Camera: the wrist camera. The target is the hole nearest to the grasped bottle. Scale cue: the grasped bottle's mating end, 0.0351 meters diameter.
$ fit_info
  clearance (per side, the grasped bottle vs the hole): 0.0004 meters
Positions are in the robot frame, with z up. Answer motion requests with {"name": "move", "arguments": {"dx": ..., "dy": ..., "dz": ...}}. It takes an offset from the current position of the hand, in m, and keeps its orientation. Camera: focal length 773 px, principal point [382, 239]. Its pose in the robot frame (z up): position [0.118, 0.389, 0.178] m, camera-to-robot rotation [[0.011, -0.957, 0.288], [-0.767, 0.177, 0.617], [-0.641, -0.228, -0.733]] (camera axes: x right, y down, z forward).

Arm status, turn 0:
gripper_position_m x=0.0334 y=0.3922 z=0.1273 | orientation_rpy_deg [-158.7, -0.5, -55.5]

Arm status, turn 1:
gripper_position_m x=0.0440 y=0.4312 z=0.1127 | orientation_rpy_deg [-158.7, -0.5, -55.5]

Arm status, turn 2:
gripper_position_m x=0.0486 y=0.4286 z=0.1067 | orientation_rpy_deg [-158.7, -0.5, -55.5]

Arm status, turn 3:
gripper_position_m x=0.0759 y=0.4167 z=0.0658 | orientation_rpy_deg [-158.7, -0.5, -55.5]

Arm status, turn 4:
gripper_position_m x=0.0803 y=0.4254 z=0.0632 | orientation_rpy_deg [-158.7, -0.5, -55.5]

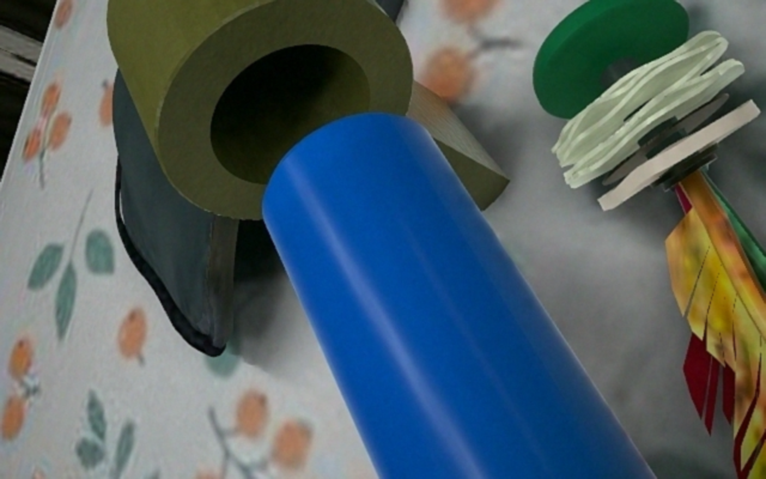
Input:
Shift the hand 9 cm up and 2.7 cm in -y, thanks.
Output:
{"name": "move", "arguments": {"dx": 0.0000, "dy": -0.0270, "dz": 0.0900}}
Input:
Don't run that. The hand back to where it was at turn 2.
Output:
{"name": "move", "arguments": {"dx": -0.0317, "dy": 0.0032, "dz": 0.0435}}
